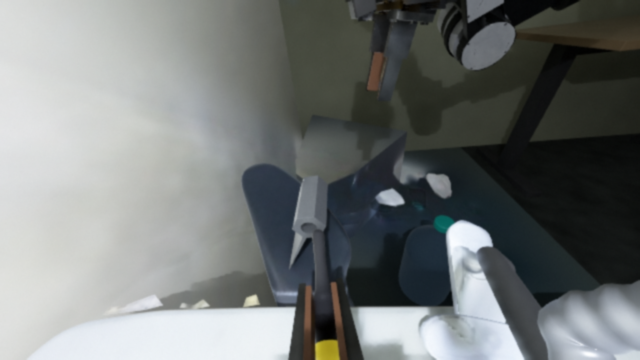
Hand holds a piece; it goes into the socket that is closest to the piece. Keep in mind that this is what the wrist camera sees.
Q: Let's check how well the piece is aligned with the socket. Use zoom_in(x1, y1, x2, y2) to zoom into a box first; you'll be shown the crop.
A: zoom_in(270, 180, 370, 280)
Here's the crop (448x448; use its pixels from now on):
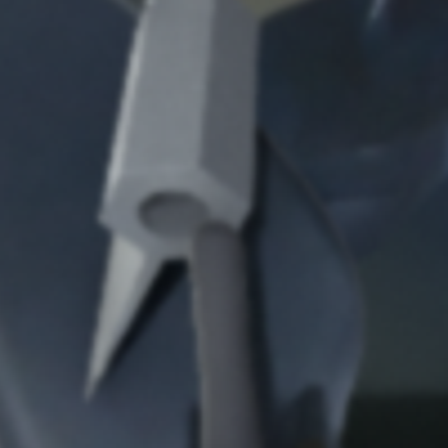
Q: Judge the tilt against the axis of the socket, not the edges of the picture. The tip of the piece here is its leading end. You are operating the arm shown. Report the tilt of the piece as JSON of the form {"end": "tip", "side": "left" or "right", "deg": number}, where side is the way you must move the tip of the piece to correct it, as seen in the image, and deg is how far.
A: {"end": "tip", "side": "right", "deg": 7.2}
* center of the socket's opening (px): (174, 215)
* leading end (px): (214, 228)
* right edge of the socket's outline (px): (212, 219)
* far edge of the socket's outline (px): (173, 239)
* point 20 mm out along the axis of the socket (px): (163, 316)
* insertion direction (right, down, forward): [0.05, -0.61, 0.79]
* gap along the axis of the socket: 4.3 mm
